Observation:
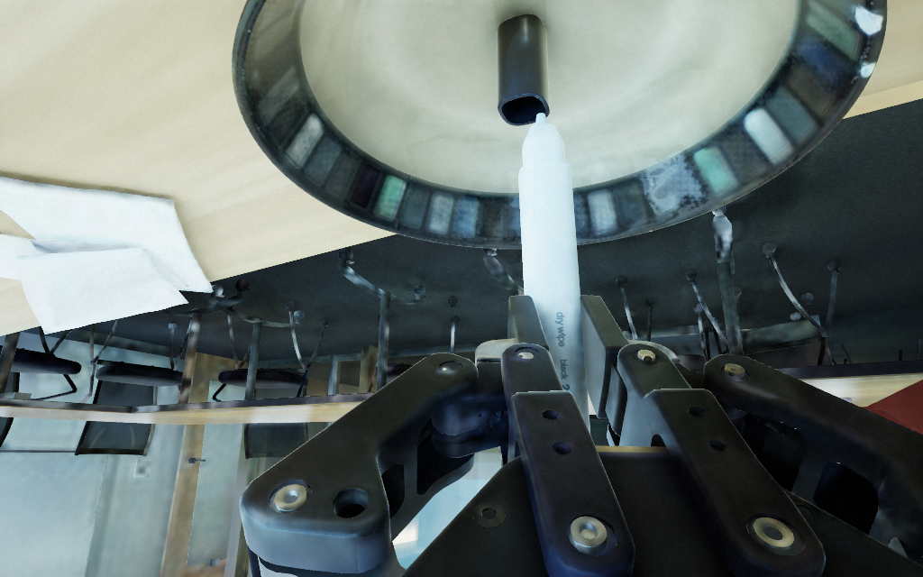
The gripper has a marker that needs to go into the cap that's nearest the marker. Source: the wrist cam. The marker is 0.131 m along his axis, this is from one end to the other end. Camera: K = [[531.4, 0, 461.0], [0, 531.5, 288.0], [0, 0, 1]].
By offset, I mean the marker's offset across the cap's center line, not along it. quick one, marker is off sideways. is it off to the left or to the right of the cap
to the right
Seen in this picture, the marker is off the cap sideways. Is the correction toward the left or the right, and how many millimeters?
Toward the left, 6.1 mm
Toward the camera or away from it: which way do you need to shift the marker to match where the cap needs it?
Toward
